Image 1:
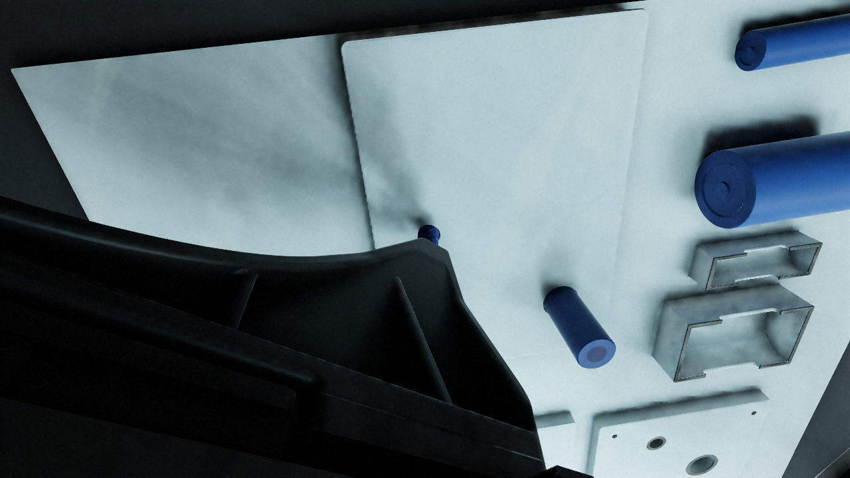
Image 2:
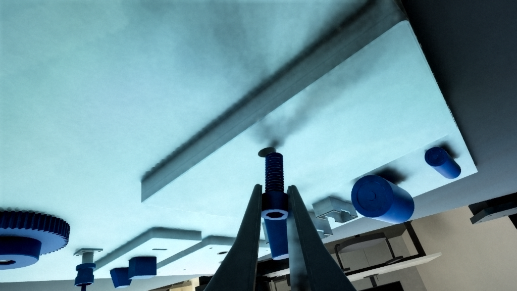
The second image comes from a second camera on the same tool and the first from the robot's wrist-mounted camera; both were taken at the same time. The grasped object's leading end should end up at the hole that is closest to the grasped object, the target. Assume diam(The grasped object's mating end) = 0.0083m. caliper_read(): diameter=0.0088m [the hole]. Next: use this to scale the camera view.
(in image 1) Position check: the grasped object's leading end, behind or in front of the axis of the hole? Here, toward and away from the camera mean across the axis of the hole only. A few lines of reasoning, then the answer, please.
Image 1: leading end at (428, 232), hole at (429, 235)
Image 2: leading end at (274, 156), hole at (267, 152)
Let g be the gap along the axis, d the offset away from image 1's camera, and s the offset to the right in image 1
s ≈ -0.1 mm
In image 1 it looks -1.2 mm out along the axis: 0.46 g + 0.89 d = -1.2
In image 2 it looks 2.5 mm out along the axis: 0.87 g + 0.32 d + 0.37 s = 2.5
Solving: g = 4.2 mm, d = -3.5 mm
Answer: In front
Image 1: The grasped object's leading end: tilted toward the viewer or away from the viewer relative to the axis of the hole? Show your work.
Leading end at (428, 232)
10 mm back along its center line: (427, 248)
If it were straight, that would be at (431, 244)
The difference has a component of 2.9 px away from the viewer
At about 2.31 px/mm, that's 2.9 / 2.31 = 1.3 mm
Its rear end leans asin(1.3 / 10) = 7° that way, so its leading end points toward the viewer
Answer: Toward
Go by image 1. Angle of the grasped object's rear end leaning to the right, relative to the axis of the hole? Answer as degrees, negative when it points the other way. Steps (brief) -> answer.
Leading end at (428, 232)
10 mm back along its center line: (427, 248)
If it were straight, that would be at (431, 244)
The difference has a component of 5.1 px to the left
At about 2.64 px/mm, that's 5.1 / 2.64 = 1.9 mm
Its rear end leans asin(1.9 / 10) = 11° that way, so its leading end points to the right
Answer: -11
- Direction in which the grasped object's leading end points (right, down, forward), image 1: [0.05, -0.60, 0.80]
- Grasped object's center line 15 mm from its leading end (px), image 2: (274, 185)
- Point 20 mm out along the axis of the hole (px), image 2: (277, 190)
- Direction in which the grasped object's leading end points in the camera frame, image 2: [0.03, -0.83, 0.55]
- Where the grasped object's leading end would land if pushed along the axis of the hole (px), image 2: (272, 148)
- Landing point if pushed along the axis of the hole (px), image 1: (427, 228)
